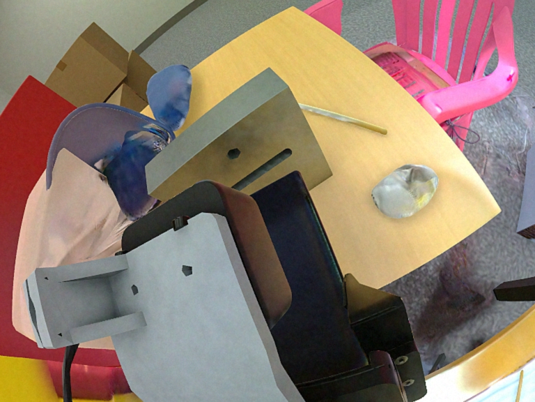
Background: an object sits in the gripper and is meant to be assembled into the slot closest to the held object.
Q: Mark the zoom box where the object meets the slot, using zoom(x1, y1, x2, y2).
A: zoom(100, 92, 410, 402)
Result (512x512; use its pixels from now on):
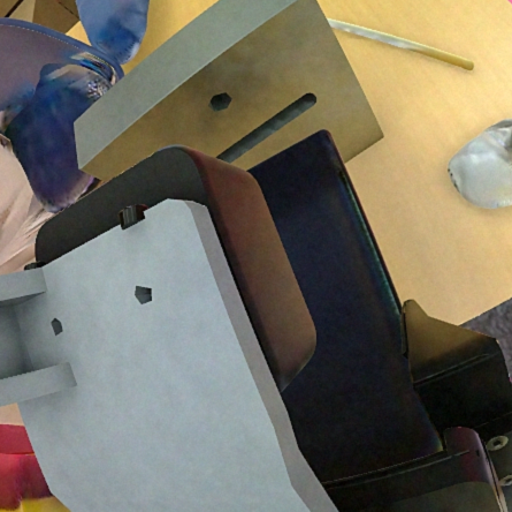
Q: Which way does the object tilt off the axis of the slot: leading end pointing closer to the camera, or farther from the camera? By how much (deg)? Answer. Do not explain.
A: Farther, 9°
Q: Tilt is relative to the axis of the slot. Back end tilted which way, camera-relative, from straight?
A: Toward the camera.
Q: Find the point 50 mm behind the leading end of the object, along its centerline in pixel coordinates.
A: (287,241)
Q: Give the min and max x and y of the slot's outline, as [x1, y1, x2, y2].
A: [199, 94, 315, 175]
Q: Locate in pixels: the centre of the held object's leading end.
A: (266,163)
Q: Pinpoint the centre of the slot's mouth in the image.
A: (257,136)
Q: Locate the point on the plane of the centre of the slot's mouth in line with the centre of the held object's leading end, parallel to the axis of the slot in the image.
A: (254,139)
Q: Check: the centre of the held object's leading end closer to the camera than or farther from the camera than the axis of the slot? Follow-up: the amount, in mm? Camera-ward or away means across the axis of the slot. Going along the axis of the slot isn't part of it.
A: Farther, 2 mm
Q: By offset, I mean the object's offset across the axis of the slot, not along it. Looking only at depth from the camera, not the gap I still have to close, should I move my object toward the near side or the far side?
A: Toward the near side.
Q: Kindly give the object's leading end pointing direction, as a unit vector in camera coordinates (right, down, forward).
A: [-0.21, -0.74, 0.64]
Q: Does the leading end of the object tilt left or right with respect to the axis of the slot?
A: Right
